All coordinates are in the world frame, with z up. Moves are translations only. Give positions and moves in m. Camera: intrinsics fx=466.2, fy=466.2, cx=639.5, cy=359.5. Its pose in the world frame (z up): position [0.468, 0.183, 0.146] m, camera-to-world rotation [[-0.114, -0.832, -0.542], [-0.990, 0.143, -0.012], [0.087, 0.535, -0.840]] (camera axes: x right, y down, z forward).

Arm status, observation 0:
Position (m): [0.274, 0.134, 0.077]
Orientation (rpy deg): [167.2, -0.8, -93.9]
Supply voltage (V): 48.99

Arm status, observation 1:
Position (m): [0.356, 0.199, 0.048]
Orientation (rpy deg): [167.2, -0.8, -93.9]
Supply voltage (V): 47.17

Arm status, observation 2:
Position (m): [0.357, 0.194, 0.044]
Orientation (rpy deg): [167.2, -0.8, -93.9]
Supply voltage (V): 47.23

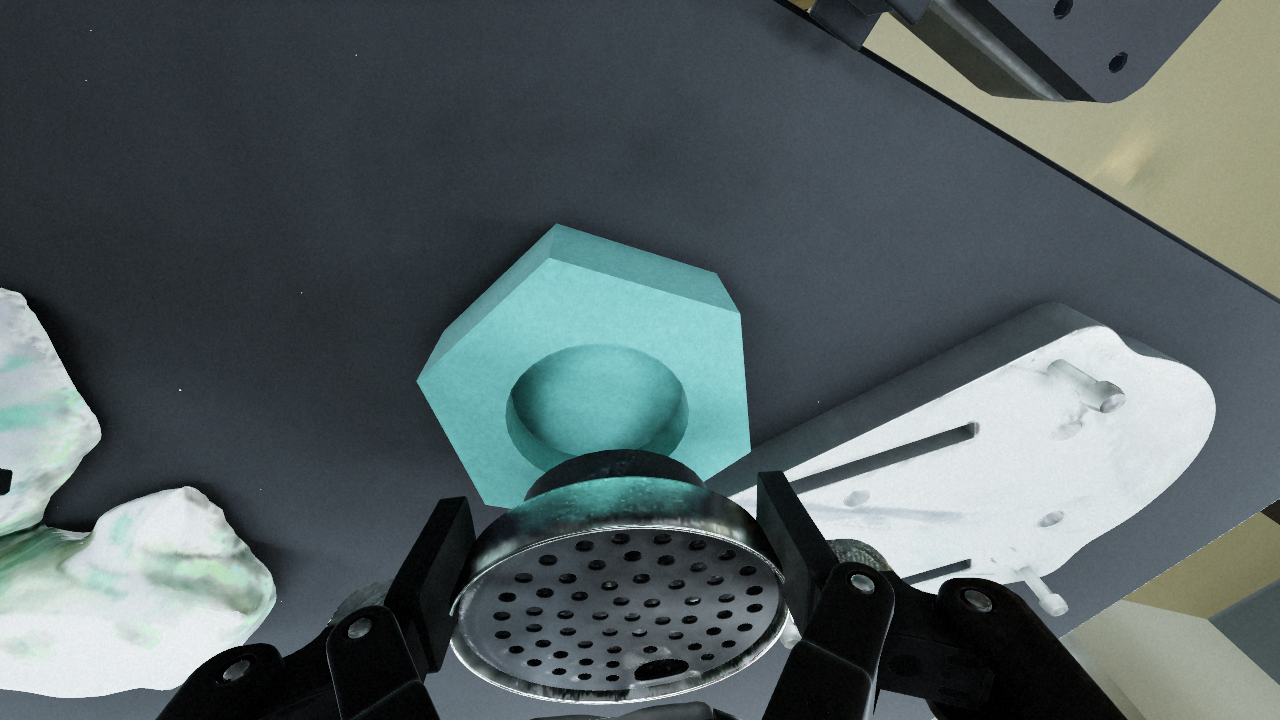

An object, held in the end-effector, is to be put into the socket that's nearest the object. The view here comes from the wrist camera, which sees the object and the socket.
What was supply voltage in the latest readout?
47.23 V
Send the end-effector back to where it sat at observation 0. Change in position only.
[-0.083, -0.060, 0.033]
